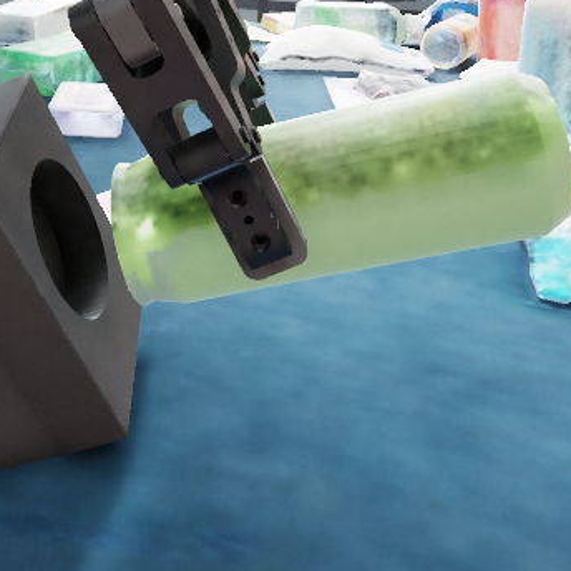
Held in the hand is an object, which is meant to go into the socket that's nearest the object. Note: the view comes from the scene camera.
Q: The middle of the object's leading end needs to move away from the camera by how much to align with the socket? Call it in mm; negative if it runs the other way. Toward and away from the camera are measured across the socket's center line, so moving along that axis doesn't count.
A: -2.1
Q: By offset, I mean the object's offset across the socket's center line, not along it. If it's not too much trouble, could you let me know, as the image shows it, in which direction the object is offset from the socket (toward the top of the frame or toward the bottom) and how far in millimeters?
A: Toward the bottom of the frame, 5.8 mm
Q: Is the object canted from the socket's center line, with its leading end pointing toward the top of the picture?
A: Yes
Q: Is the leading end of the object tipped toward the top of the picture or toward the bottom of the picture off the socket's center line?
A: Up
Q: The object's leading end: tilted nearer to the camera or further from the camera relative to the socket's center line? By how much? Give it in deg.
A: Nearer, 2 degrees
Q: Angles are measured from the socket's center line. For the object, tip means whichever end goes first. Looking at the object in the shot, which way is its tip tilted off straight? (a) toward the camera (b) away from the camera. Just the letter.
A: a
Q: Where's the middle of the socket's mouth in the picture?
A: (72, 237)
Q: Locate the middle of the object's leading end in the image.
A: (132, 234)
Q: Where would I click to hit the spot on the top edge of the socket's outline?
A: (47, 158)
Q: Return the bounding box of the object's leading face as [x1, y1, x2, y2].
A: [107, 163, 154, 306]
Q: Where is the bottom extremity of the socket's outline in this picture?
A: (97, 318)
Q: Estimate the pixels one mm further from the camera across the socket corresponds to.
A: 1.0
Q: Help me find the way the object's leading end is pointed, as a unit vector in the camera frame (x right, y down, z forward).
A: [-0.96, 0.22, 0.17]
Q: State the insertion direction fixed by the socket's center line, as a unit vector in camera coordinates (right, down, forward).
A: [-0.93, 0.32, 0.19]
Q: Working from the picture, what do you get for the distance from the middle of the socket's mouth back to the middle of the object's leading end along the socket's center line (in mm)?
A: 21.7 mm
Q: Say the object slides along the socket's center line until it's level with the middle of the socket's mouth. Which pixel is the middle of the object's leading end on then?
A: (78, 251)
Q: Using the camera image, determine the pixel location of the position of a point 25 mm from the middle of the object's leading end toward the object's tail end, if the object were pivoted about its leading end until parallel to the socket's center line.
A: (195, 213)
